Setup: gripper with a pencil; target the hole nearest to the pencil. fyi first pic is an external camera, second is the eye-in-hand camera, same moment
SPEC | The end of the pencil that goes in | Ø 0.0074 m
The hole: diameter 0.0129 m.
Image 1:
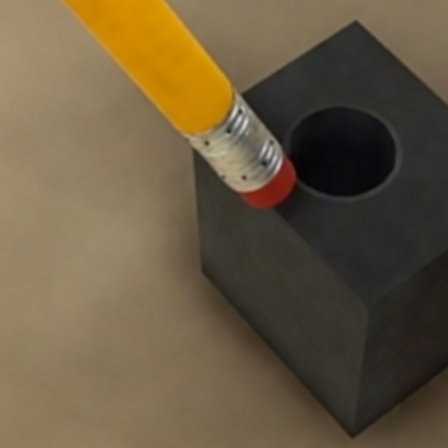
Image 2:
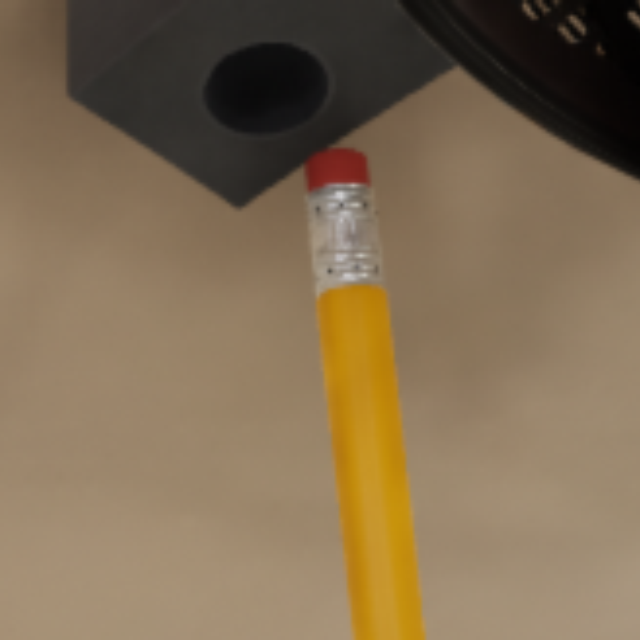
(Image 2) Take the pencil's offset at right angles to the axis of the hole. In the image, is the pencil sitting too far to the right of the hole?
Yes

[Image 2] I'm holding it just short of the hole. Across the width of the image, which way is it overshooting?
To the right.

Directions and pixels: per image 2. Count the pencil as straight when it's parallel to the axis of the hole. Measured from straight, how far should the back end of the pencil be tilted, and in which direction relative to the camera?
25.3°, toward the camera

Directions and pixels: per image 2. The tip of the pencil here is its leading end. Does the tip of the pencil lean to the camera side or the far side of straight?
It leans to the camera side, by 25.3°.

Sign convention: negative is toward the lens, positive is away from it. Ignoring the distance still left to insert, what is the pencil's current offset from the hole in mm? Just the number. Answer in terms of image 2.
9.1
